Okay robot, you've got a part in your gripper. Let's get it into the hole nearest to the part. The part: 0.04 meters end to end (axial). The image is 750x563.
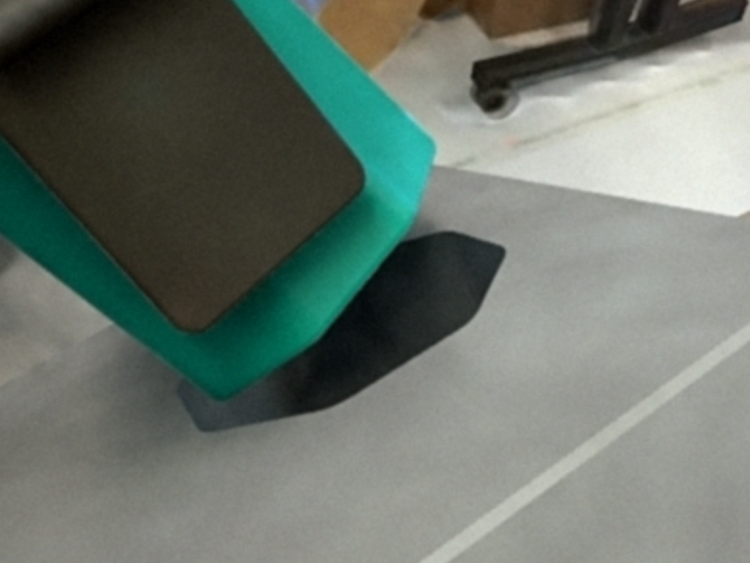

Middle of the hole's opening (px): [339, 319]

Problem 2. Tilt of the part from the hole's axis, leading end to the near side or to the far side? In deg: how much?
0°

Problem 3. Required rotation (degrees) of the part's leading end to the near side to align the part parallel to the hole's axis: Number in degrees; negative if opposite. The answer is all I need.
0

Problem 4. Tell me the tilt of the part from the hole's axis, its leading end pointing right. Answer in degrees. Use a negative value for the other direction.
22

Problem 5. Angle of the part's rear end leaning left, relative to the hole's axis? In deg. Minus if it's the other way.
22
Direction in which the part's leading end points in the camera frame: [0.68, 0.65, 0.33]
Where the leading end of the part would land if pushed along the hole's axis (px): [343, 316]
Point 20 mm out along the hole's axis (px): [264, 168]
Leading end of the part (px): [316, 262]

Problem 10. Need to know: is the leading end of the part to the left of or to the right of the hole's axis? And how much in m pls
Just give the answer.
Right, 0.0005 m
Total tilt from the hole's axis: 22°
